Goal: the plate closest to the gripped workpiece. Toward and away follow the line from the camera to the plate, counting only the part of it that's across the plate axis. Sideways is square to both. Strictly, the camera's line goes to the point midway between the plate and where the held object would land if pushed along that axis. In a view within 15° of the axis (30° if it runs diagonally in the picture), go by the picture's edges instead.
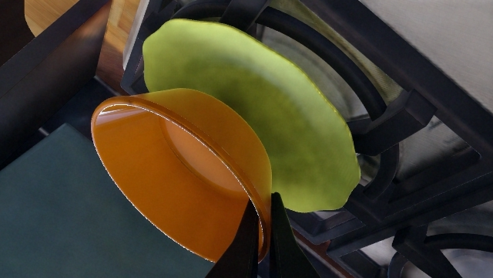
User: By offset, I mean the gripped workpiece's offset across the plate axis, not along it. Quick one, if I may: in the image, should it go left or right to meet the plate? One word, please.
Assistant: right
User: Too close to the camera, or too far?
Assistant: Too far.
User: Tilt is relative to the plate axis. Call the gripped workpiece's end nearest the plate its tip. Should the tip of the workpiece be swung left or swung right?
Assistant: It should be swung left.
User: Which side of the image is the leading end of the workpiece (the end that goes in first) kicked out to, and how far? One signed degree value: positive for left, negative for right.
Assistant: -2°
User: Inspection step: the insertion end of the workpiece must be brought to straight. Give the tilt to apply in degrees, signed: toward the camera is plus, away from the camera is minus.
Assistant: 3°
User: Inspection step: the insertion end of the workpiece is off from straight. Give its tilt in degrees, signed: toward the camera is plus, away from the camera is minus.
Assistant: -3°
